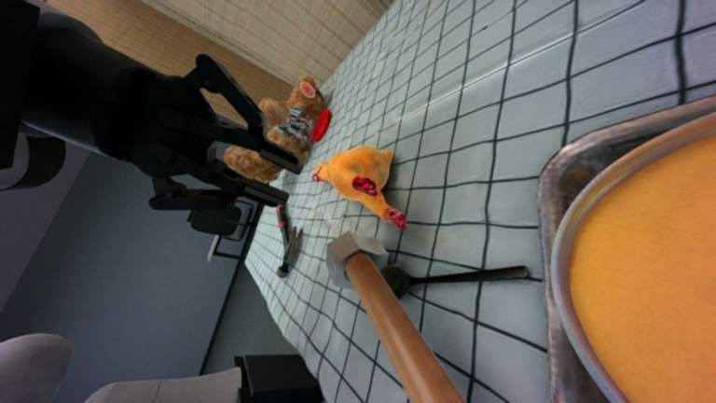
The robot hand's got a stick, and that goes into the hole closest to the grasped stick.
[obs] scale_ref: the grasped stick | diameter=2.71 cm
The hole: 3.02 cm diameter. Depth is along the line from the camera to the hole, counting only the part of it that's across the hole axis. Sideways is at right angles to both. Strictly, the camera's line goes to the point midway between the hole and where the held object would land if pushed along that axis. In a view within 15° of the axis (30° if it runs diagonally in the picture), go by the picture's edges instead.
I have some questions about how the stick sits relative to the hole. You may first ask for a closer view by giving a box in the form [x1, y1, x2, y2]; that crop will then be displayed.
[310, 230, 450, 370]
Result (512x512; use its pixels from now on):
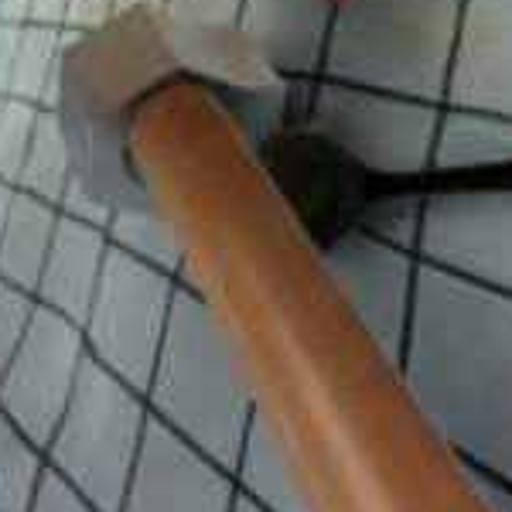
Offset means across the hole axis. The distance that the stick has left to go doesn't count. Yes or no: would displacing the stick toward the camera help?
No
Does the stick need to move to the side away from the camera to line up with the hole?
Yes
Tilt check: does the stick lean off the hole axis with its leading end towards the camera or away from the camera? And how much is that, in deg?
towards, 0.9 degrees
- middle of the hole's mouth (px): (172, 147)
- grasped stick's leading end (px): (174, 124)
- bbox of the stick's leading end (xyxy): [127, 83, 219, 163]
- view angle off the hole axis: 46.4 degrees
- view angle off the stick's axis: 46.2 degrees
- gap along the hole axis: 4.3 mm
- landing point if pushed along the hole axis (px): (168, 114)
